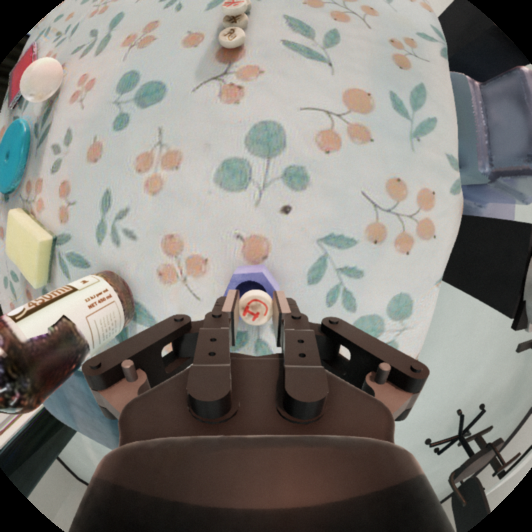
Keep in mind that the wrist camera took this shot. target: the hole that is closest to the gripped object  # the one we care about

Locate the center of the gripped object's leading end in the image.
[256, 304]
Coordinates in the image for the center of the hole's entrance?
[250, 297]
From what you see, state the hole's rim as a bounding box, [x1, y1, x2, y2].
[233, 280, 267, 312]
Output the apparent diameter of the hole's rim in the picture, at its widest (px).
34 px
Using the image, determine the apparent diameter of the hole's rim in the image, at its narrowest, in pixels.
31 px
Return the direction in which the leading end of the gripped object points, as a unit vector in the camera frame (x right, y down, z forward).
[-0.03, -0.24, 0.97]
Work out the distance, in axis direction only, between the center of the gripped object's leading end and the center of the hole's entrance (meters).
0.012 m
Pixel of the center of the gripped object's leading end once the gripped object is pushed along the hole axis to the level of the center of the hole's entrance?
[257, 298]
